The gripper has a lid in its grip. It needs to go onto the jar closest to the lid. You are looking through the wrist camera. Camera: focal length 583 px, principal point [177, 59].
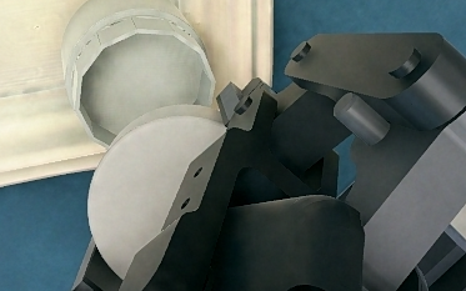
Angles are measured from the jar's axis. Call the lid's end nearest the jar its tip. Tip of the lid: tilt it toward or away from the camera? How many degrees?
Toward, 20°

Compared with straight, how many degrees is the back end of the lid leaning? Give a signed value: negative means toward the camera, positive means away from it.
-20°

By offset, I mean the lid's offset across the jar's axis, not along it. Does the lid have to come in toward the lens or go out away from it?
in

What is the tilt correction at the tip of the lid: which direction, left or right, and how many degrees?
Left, 10°

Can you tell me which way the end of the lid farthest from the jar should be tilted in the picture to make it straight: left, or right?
Right

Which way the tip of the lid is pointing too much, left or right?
It points too much to the right.
